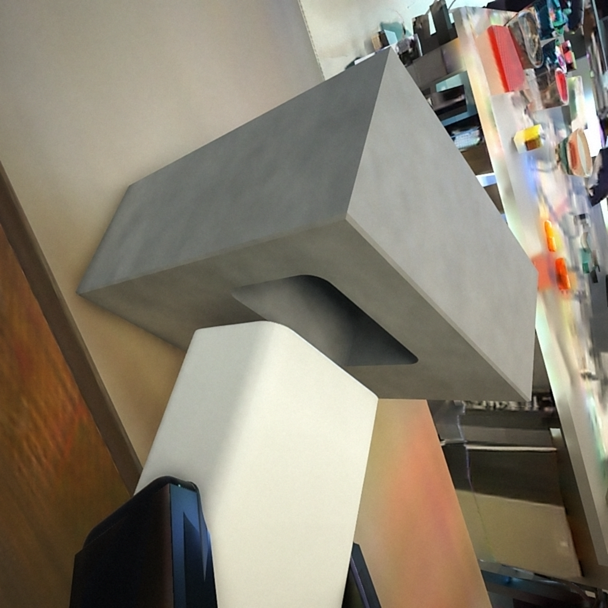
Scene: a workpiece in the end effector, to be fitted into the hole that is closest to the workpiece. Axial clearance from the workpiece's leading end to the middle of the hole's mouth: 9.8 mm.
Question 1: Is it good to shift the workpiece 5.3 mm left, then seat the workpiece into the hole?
Not yet. That move goes the wrong way. Twist the workpiece 2° counterclockwise, as seen from its rear end. Shift the workpiece 5.3 mm right. Then push it straight in.

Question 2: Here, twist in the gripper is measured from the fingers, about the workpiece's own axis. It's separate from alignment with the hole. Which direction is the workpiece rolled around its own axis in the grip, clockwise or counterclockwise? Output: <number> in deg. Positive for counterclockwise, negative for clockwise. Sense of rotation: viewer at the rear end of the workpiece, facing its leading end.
-1
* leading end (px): (292, 364)
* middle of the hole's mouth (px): (328, 328)
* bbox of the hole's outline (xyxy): [222, 271, 427, 366]
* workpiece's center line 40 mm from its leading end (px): (233, 582)
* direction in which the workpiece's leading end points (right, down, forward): [0.24, -0.87, 0.43]
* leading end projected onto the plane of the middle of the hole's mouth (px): (304, 322)
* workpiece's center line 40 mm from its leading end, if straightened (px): (232, 581)
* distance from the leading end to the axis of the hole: 5.3 mm
